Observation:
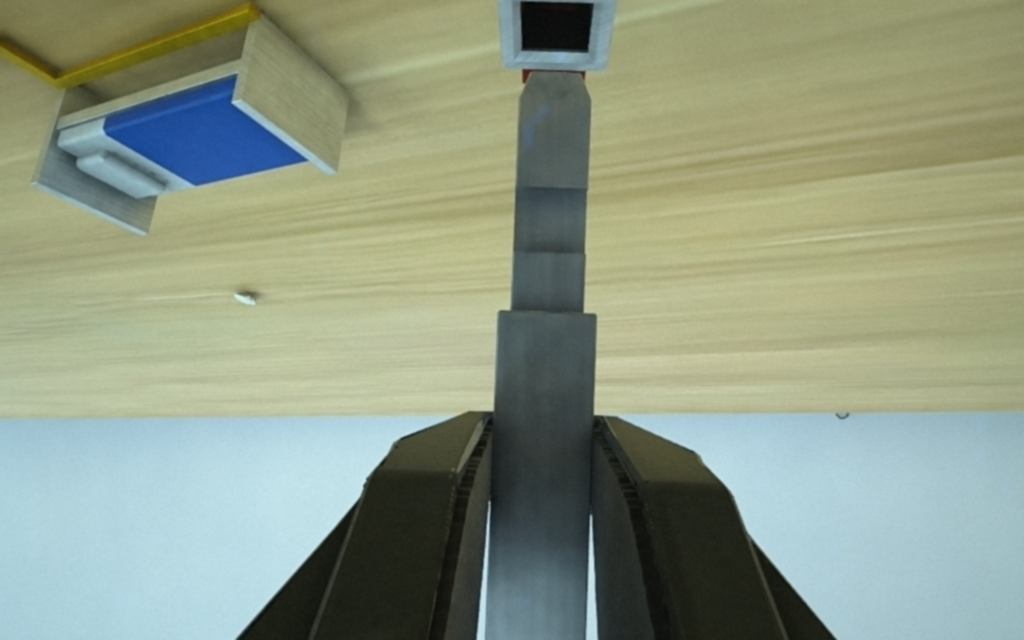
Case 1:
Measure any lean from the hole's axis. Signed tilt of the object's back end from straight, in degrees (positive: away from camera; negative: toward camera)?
+16°

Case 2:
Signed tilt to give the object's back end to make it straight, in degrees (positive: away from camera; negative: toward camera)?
-16°

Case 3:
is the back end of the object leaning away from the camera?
yes
